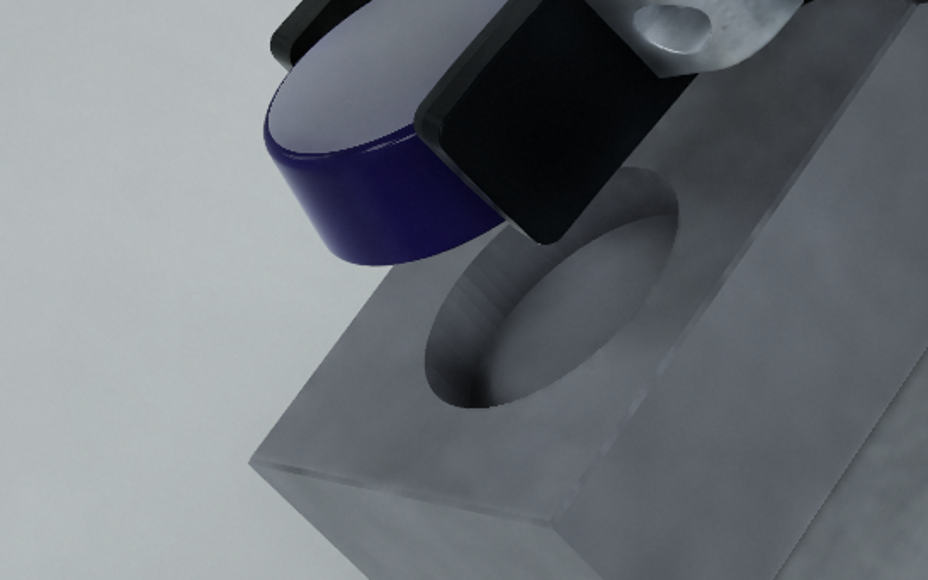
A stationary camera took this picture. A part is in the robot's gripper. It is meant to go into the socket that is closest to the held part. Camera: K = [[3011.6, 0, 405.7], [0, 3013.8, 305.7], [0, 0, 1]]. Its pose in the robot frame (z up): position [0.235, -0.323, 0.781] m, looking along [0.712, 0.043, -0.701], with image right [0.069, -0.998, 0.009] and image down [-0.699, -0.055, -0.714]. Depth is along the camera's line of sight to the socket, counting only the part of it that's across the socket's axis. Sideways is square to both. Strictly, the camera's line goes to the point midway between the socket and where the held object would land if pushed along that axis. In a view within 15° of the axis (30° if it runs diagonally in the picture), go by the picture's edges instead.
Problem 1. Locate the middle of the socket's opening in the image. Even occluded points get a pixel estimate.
x=548, y=286
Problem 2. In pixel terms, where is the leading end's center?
x=466, y=158
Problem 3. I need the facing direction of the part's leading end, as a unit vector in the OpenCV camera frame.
[0.49, 0.74, 0.45]
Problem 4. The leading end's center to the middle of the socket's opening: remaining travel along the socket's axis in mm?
33.2 mm
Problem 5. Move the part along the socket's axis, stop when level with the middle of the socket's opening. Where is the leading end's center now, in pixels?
x=629, y=334
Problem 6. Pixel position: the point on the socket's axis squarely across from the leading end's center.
x=391, y=119
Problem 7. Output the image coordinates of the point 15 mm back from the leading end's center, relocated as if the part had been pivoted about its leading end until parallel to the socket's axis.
x=388, y=74
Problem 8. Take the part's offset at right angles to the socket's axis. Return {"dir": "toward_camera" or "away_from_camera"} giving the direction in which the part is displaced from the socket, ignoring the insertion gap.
{"dir": "toward_camera"}
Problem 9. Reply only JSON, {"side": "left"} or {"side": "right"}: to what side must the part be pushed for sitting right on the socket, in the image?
{"side": "left"}
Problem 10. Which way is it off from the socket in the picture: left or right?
Right
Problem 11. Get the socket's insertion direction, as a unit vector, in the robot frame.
[-0.09, -0.64, -0.76]
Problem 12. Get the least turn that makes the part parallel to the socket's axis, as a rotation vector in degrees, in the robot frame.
[-8, -3, 4]
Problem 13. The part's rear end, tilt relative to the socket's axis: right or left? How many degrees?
right, 10 degrees
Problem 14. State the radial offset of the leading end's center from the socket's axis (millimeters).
24.1 mm
